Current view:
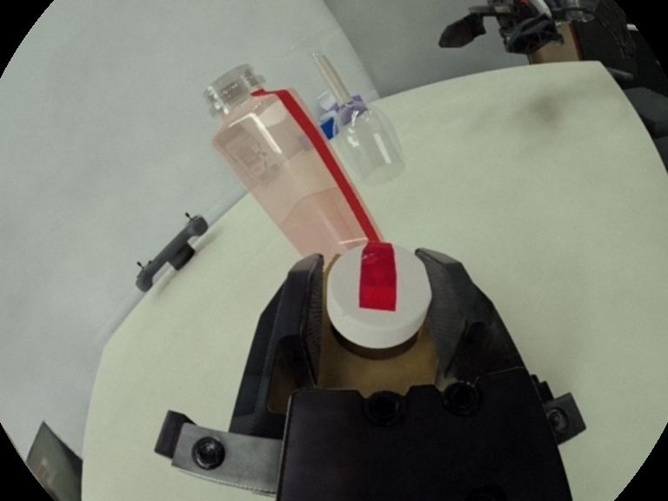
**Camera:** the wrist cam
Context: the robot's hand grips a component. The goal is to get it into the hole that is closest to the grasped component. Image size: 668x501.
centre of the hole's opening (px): (377, 317)
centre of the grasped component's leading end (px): (377, 300)
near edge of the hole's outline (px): (369, 359)
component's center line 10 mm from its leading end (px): (379, 287)
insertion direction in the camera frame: [0.03, 0.75, 0.66]
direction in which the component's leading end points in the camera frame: [0.06, 0.66, 0.75]
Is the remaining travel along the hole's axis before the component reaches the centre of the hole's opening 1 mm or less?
no
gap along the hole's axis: 0.0124 m
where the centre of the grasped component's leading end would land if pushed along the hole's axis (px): (374, 318)
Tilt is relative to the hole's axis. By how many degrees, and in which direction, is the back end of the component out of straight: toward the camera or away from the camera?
8°, toward the camera
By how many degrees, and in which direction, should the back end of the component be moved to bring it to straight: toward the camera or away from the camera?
8°, away from the camera
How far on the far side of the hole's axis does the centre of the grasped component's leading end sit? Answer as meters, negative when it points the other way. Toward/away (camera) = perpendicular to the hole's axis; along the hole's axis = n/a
-0.0007
